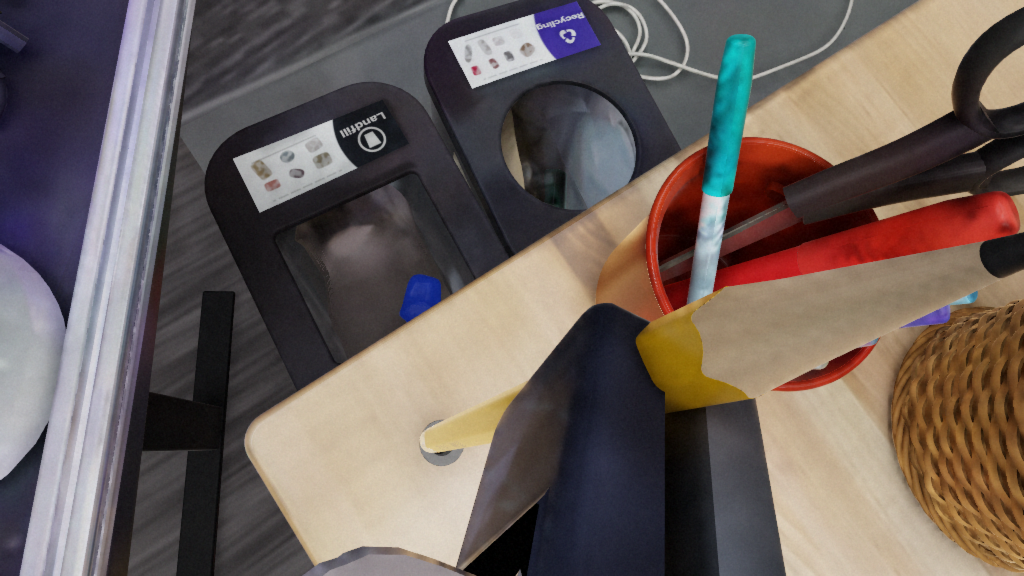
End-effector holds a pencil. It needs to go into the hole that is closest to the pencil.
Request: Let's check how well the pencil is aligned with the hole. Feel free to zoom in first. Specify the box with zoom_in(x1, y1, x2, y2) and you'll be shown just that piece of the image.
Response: zoom_in(380, 390, 480, 490)
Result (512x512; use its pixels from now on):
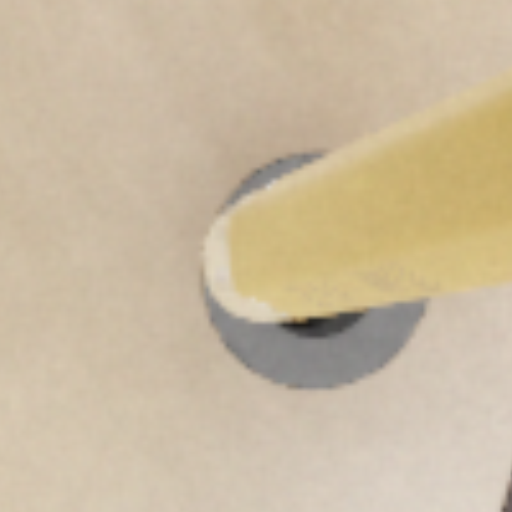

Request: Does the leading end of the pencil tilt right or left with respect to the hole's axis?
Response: Left

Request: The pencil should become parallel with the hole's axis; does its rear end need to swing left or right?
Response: Left

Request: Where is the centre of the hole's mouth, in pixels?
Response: [318, 269]

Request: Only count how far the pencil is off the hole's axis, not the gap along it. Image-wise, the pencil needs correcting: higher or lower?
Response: Lower

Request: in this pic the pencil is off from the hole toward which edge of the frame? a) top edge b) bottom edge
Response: a

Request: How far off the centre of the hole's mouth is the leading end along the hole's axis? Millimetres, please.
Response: Unclear when looking along the axis: about 30 to 53 mm. A look from the side would help.

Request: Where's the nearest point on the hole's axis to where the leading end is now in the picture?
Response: [340, 273]

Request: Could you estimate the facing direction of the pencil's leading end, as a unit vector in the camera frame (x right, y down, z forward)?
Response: [-0.26, 0.28, 0.92]

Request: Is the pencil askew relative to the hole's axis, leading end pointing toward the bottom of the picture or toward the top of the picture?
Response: Down

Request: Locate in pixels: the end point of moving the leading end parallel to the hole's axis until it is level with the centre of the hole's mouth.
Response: [253, 255]

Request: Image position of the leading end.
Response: [264, 257]
